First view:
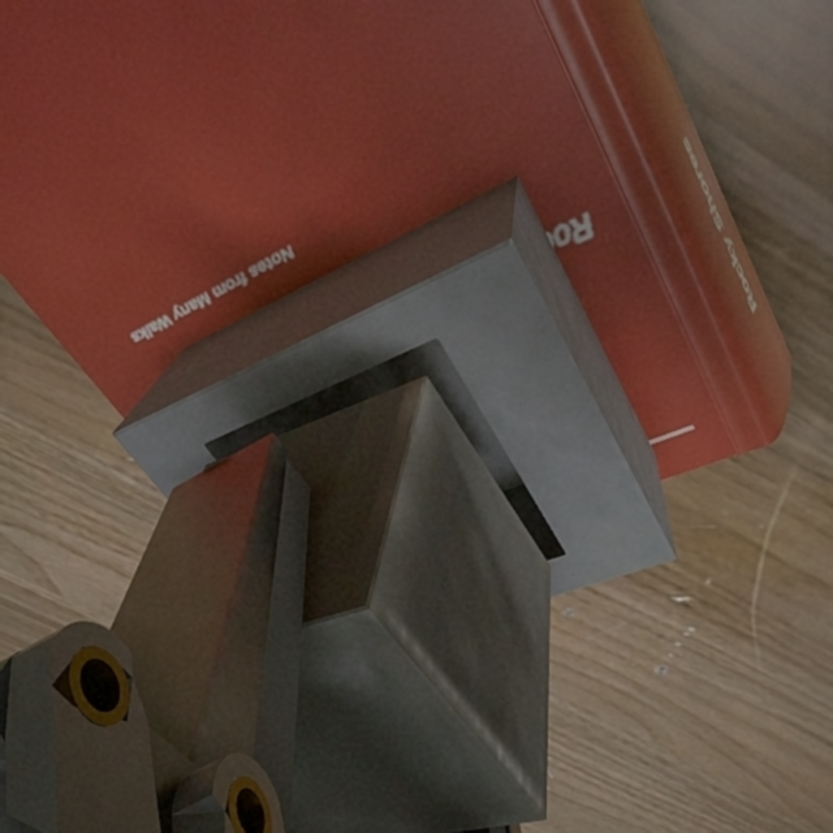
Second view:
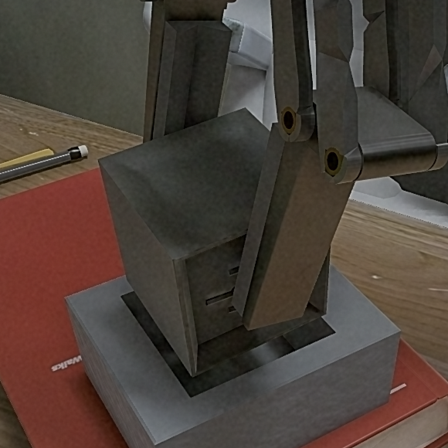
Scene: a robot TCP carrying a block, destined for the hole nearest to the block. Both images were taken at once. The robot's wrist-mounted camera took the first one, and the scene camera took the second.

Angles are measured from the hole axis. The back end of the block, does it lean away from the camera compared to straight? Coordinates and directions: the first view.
Yes
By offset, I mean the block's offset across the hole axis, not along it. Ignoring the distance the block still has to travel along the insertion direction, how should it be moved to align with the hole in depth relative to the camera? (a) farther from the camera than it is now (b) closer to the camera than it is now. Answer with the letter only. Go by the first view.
a
